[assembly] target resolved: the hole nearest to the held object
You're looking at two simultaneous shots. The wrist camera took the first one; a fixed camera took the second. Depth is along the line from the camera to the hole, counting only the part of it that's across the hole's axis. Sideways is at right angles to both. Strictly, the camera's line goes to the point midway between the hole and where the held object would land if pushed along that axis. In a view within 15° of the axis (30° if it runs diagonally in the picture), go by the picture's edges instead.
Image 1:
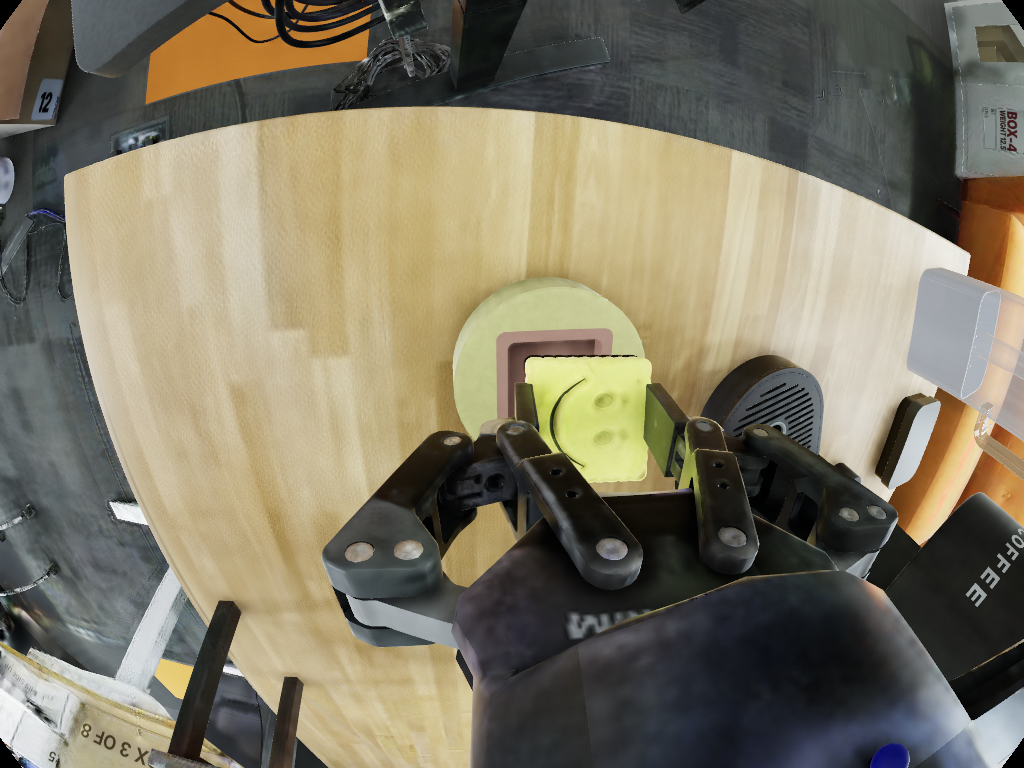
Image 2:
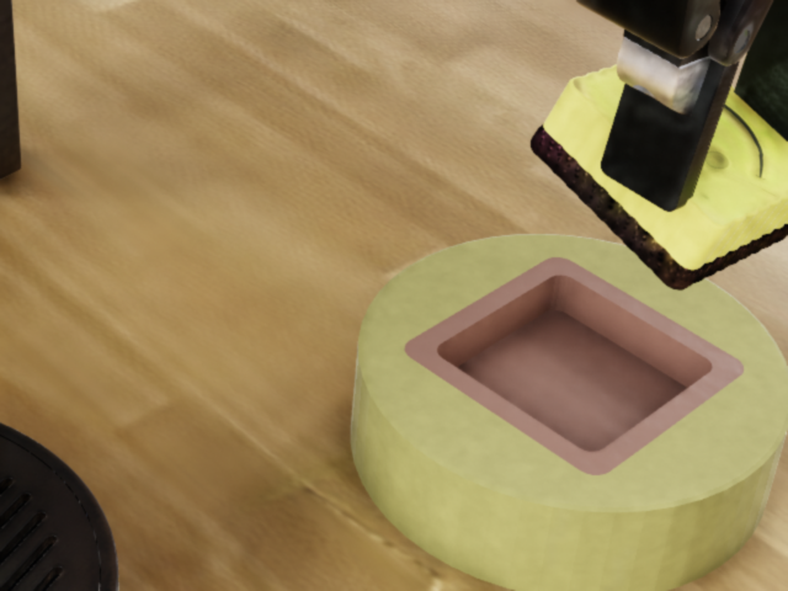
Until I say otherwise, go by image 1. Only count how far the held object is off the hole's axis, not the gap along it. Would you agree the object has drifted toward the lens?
Yes
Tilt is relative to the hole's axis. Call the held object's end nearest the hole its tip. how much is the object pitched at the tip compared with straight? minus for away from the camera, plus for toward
-19°
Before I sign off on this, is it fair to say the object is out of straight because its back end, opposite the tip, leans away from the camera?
No
